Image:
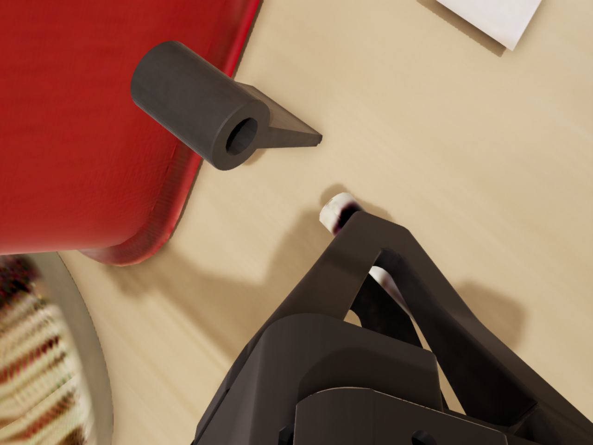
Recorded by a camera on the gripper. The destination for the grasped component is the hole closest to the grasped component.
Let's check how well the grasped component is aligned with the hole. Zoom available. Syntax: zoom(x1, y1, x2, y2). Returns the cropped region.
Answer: zoom(180, 60, 380, 260)
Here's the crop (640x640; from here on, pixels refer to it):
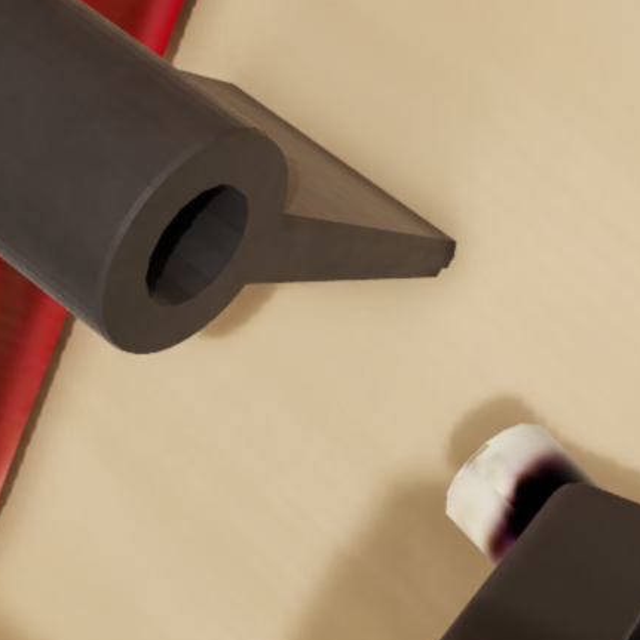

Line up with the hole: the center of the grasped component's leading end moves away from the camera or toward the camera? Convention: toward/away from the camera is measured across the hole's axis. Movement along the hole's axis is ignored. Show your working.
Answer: Leading end at [483, 460], hole at [198, 246]
Gap along the axis ≈ 31.4 mm
Pushed straight in, it lands at [208, 252]
Its miss has a component of 11.7 px away from the camera
Scale that way ≈ 5.89 px/mm
Offset = 11.7 / 5.89 = 2.0 mm
Final answer: toward

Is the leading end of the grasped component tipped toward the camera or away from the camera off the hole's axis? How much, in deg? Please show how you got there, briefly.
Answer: Leading end at [483, 460]
10 mm back along its center line: [566, 545]
If it were straight, that would be at [580, 532]
The difference has a component of 1.6 px toward the camera
At about 3.73 px/mm, that's 1.6 / 3.73 = 0.4 mm
Its back end leans asin(0.4 / 10) = 2° that way, so its leading end points away from the camera
Final answer: 2° away
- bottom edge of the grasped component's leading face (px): [438, 505]
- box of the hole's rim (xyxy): [145, 184, 248, 305]
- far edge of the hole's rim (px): [226, 267]
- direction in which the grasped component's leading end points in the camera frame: [-0.62, -0.68, 0.39]
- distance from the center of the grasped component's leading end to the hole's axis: 2.0 mm
